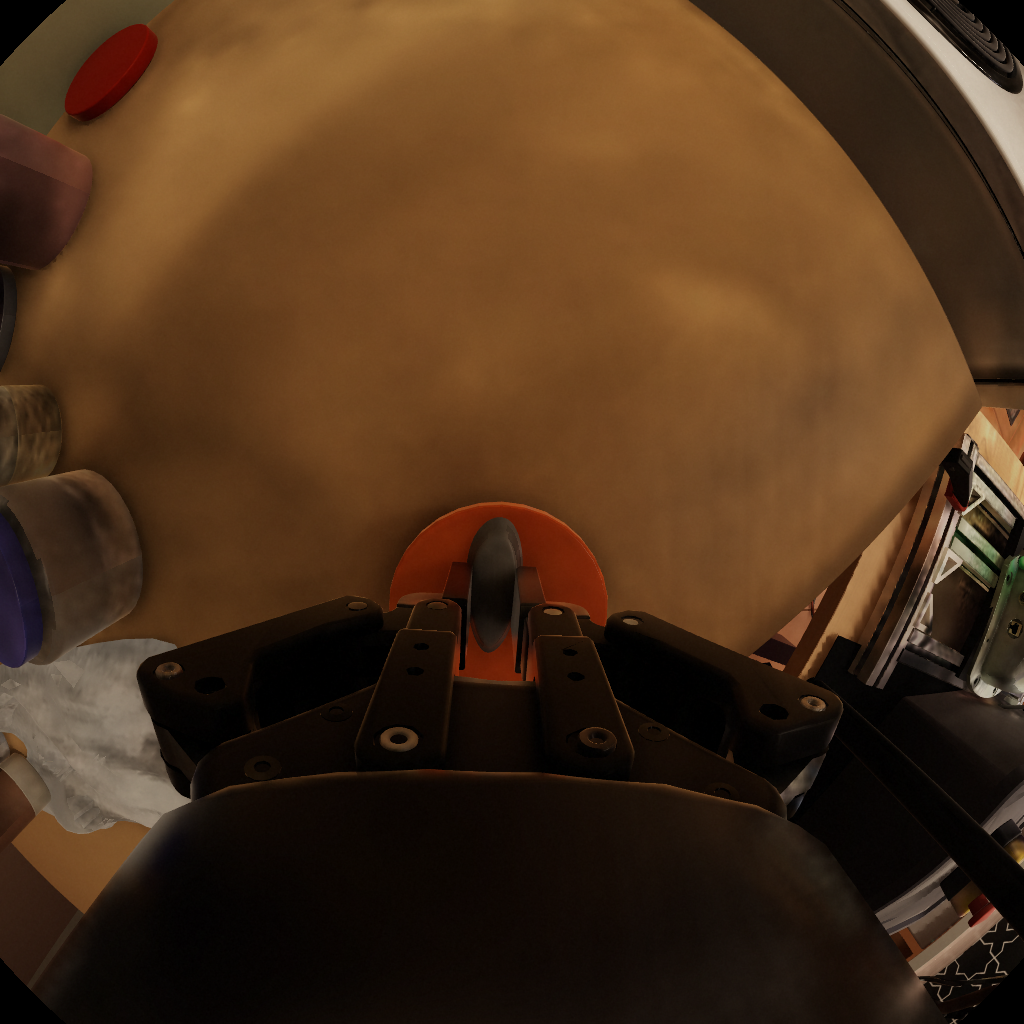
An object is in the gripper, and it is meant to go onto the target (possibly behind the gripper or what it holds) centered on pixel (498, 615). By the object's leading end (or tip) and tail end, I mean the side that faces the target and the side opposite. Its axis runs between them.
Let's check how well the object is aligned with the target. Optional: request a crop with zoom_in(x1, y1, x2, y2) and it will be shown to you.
zoom_in(180, 300, 670, 790)
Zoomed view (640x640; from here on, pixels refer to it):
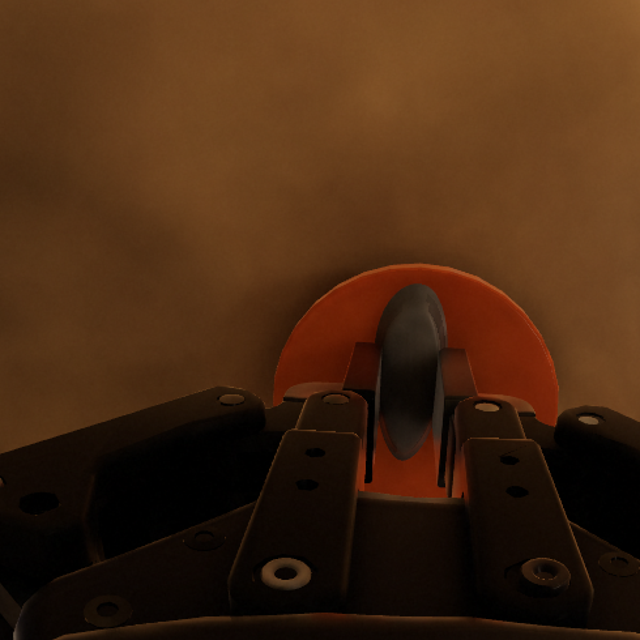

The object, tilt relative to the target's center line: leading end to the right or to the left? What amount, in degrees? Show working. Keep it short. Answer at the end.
Leading end at [409, 377]
10 mm back along its center line: [409, 392]
If it were straight, that would be at [408, 391]
The difference has a component of 0.4 px to the right
At about 4.08 px/mm, that's 0.4 / 4.08 = 0.1 mm
Its tail end leans asin(0.1 / 10) = 1° that way, so its leading end points to the left
Answer: 1° left

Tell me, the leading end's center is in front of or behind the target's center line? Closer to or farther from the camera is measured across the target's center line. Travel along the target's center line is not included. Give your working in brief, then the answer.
Leading end at [409, 377], target at [415, 412]
Gap along the axis ≈ 0.9 mm
Pushed straight on, it lands at [409, 376]
Its miss has a component of 35.6 px toward the viewer
Scale that way ≈ 3.47 px/mm
Offset = 35.6 / 3.47 = 10.3 mm
Answer: In front

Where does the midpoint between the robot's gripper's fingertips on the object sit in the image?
[408, 387]

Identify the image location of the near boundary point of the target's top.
[422, 268]

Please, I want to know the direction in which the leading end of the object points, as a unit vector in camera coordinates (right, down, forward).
[-0.02, -0.22, 0.97]

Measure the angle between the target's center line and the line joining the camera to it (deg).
24
